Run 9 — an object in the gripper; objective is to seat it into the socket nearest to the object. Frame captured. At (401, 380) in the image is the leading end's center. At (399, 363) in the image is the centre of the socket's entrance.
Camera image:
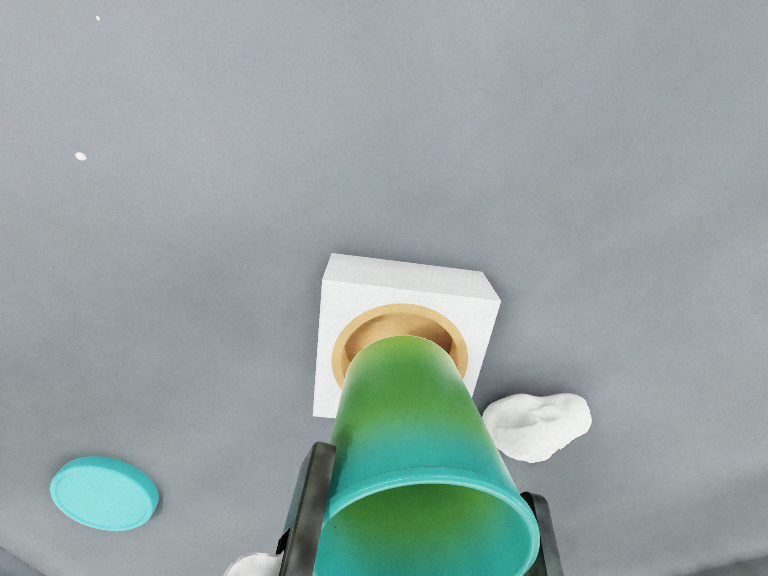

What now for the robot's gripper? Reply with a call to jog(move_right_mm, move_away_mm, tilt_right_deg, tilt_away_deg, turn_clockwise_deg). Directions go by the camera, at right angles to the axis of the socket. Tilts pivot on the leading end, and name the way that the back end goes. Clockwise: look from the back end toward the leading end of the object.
jog(-0.1, 2.4, -1, 0, 0)
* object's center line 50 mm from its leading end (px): (411, 474)
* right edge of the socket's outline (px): (458, 359)
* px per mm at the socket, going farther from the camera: 1.6
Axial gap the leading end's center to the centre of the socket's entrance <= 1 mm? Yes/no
no
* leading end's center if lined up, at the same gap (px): (401, 384)
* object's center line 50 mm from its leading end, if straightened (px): (408, 475)
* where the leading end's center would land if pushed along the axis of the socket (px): (399, 359)
